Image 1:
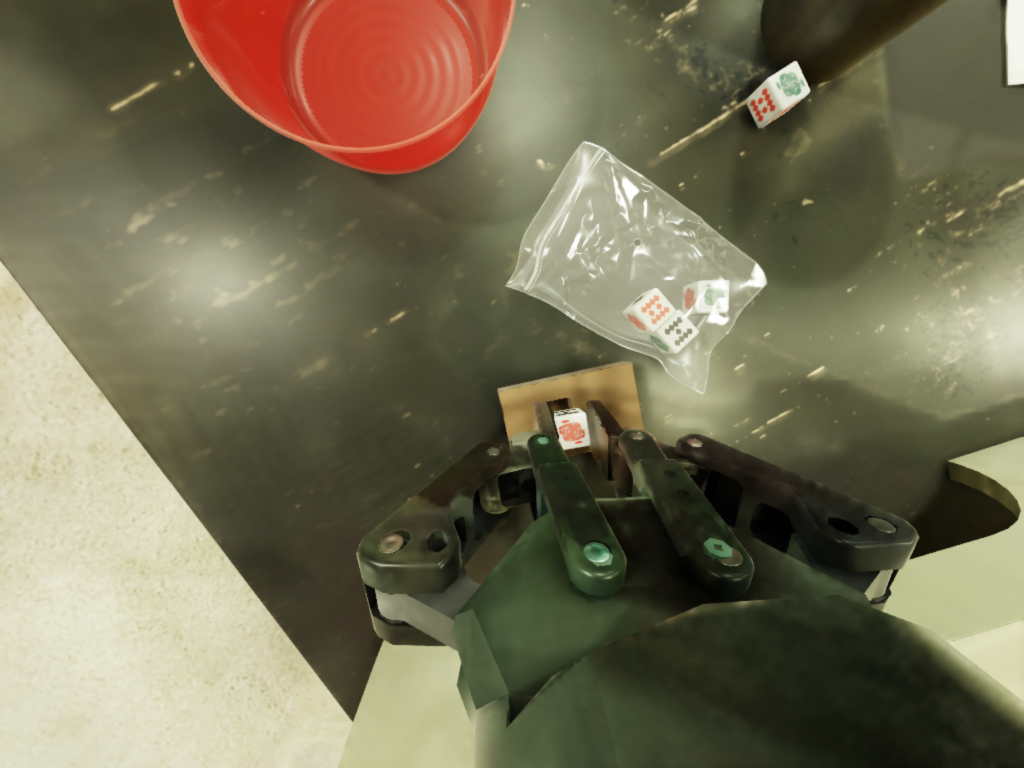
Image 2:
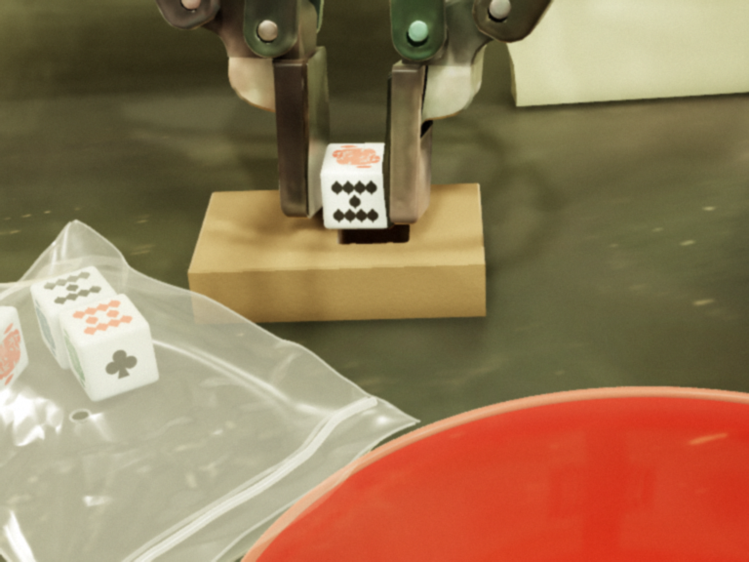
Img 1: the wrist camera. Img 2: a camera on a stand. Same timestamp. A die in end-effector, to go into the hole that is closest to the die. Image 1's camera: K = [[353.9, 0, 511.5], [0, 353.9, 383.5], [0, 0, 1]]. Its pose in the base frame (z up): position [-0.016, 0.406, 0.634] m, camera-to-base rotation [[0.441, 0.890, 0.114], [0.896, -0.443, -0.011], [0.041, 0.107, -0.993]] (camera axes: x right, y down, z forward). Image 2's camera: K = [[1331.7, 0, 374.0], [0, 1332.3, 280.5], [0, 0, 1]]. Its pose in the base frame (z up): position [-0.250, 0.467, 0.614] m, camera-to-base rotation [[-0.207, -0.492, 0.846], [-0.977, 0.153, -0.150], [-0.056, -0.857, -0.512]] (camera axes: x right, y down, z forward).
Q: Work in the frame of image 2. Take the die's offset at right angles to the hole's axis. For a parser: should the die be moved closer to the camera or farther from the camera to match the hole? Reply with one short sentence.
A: It should be moved closer to the camera.

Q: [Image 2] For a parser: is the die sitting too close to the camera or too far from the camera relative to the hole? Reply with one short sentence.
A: It is too far from the camera.

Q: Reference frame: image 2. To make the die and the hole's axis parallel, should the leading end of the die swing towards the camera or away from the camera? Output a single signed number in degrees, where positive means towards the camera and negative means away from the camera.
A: 1

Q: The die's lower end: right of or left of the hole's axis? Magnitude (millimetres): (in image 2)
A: 3.3 mm left

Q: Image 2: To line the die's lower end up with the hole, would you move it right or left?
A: right

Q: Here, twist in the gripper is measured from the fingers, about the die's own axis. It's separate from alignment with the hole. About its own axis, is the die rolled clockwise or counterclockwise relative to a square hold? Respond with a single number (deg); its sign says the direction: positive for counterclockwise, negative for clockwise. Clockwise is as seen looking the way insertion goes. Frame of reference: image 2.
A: 8

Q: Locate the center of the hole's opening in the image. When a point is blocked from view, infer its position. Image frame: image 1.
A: [556, 417]

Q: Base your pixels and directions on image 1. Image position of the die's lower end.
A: [565, 425]

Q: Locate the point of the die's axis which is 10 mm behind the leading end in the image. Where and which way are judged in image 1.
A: [569, 429]

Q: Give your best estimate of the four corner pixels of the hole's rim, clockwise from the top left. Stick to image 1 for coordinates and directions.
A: [536, 404], [570, 396], [576, 430], [543, 437]

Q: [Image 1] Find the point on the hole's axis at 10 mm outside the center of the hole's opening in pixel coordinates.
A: [560, 421]

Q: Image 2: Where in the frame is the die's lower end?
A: [359, 214]

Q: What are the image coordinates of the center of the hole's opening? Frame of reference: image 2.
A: [373, 226]

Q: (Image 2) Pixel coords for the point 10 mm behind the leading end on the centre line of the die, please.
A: [356, 178]

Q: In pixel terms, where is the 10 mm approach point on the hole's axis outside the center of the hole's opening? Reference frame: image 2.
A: [371, 189]

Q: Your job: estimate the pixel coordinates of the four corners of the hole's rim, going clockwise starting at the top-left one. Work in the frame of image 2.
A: [340, 210], [410, 208], [409, 242], [336, 245]

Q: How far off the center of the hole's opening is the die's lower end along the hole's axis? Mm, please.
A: 0.8 mm

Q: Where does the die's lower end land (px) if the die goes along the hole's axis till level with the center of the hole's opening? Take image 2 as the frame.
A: [359, 217]

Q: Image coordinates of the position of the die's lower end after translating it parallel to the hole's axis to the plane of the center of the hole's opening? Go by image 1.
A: [565, 424]

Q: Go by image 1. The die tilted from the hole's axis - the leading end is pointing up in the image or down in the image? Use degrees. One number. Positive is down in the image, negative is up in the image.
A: 1
